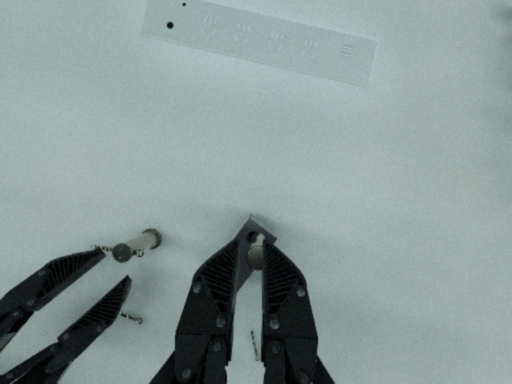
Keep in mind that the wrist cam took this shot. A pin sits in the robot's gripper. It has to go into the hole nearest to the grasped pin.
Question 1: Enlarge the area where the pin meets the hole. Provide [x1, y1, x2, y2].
[210, 190, 310, 290]
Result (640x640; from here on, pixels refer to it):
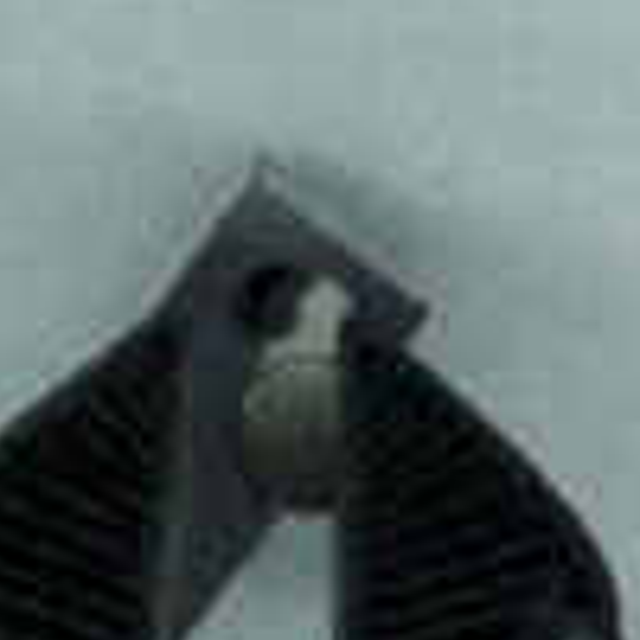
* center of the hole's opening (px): [279, 308]
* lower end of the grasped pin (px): [308, 313]
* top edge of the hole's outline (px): [279, 264]
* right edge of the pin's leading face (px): [352, 313]
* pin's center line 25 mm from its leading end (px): [309, 353]
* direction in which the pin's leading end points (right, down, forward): [0.00, -0.01, 1.00]
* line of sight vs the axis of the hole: 13°

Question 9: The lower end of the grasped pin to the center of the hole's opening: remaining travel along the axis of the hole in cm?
Hard to tell from nearly end-on: roughly 0.00 to 2.50 cm. A look from the side would help.
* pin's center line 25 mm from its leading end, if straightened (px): [309, 354]
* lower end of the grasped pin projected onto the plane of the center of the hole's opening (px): [307, 294]

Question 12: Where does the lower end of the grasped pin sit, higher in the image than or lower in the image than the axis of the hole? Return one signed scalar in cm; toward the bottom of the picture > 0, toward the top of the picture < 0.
-0.24

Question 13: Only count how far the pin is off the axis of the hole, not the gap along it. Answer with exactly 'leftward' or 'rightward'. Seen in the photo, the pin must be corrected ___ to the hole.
leftward

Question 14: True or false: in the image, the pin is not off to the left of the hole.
True

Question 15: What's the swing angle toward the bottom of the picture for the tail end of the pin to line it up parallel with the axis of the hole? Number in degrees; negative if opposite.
0
